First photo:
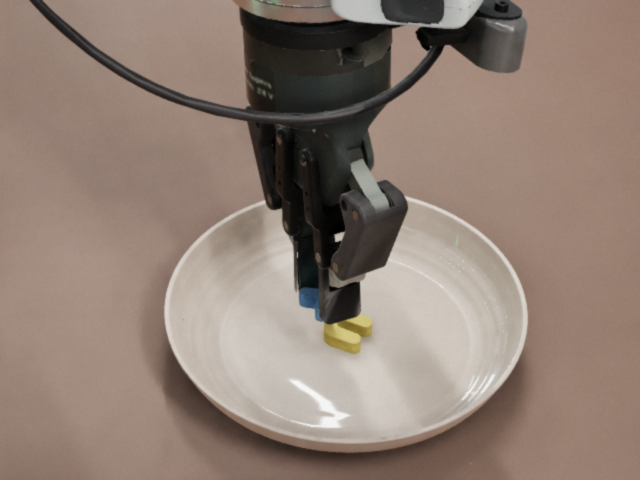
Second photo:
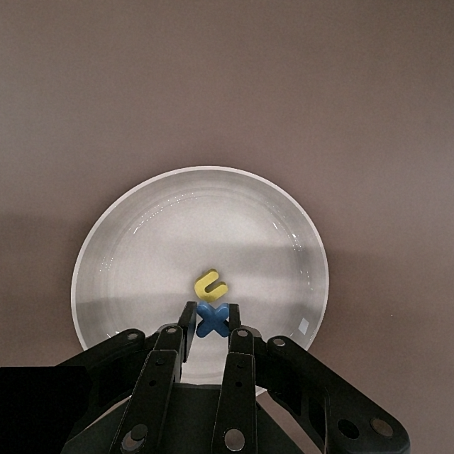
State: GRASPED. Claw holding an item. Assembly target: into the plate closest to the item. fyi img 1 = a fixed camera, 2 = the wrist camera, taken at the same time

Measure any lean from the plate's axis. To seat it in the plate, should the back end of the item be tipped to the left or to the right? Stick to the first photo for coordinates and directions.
right
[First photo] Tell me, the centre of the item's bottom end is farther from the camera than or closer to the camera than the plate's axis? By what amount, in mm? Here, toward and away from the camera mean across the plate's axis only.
6.6 mm closer
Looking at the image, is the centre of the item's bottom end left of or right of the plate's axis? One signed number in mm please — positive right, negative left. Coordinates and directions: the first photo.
-10.4
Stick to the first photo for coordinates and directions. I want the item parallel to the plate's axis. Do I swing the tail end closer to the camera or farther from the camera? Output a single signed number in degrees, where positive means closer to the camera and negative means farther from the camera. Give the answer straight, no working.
10
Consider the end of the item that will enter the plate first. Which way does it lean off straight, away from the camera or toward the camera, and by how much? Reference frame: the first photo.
Toward the camera, 10°
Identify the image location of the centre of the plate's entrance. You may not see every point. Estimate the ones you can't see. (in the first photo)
(346, 308)
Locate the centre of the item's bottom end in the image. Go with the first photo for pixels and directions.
(327, 306)
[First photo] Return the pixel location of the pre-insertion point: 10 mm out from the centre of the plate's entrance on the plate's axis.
(346, 295)
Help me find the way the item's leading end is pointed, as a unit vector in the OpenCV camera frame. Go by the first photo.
[0.05, 0.84, 0.54]
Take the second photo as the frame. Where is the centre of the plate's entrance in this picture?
(212, 296)
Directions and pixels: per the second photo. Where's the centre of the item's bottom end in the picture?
(214, 316)
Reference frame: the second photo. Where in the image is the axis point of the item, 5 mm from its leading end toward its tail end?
(213, 319)
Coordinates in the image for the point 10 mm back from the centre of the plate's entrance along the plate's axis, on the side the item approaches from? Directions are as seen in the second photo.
(214, 302)
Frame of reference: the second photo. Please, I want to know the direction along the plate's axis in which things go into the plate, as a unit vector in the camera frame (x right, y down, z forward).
[-0.16, -0.11, 0.98]
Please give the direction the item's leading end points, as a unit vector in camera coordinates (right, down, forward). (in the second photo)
[0.02, -0.08, 1.00]
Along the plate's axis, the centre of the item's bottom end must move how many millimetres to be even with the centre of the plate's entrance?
7.5 mm
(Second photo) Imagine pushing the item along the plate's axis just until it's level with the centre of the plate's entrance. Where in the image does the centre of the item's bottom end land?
(213, 311)
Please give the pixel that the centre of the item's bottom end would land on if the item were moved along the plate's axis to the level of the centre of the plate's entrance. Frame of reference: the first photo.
(326, 316)
